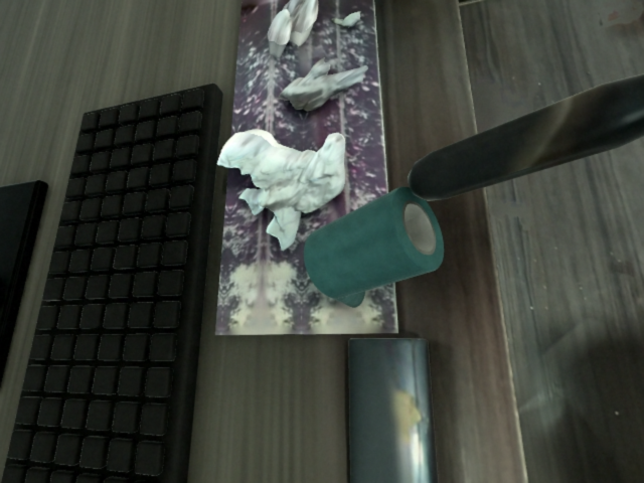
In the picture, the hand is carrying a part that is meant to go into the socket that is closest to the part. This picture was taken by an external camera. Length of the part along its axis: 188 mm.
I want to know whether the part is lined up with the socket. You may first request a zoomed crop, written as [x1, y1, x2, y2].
[294, 20, 644, 370]
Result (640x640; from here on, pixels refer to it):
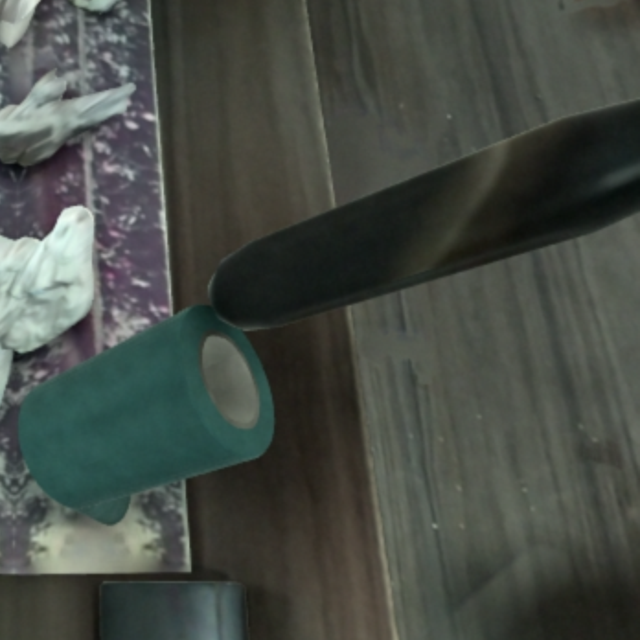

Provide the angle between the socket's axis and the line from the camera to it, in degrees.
63.4°

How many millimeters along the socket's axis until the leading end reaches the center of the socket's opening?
2.6 mm

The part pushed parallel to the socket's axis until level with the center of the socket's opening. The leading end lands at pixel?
(205, 306)

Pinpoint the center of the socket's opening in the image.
(230, 378)

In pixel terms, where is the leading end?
(214, 301)

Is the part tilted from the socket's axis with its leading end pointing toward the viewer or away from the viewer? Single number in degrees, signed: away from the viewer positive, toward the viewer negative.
-3.0

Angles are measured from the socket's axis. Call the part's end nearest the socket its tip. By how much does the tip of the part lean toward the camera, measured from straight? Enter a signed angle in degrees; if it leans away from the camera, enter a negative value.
3.0°

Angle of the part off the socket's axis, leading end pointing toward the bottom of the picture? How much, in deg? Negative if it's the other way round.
-7.2

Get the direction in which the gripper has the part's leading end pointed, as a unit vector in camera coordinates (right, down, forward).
[-0.75, 0.21, 0.63]

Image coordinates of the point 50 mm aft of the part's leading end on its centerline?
(475, 211)
